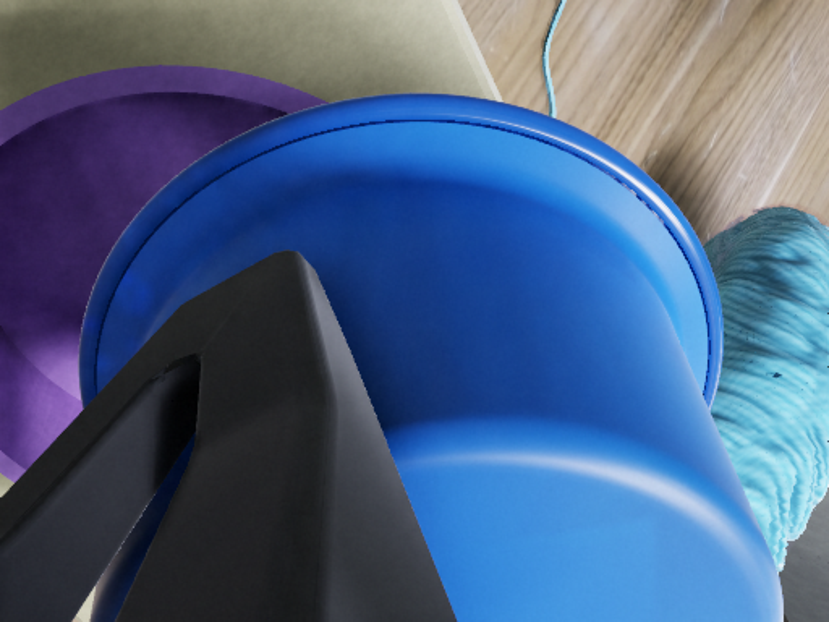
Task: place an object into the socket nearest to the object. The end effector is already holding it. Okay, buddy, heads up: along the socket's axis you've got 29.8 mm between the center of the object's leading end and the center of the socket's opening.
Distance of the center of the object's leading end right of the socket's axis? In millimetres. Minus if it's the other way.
30.0
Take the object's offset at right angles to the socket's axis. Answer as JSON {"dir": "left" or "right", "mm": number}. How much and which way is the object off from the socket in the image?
{"dir": "right", "mm": 30.0}
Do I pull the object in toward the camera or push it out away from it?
Push it out away from the camera, 14.9 mm.
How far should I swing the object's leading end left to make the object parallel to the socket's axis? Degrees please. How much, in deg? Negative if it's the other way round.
0
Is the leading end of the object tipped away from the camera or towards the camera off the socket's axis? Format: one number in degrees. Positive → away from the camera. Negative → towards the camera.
-1
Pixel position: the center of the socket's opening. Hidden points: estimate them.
[199, 340]
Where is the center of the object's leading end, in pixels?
[406, 387]
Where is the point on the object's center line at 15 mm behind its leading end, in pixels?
[416, 467]
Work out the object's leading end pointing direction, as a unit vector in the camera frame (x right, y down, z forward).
[-0.08, -0.56, 0.82]
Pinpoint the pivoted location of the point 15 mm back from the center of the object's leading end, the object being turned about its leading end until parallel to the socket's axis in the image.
[416, 466]
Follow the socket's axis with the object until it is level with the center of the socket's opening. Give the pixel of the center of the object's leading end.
[393, 269]
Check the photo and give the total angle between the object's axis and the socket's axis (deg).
1
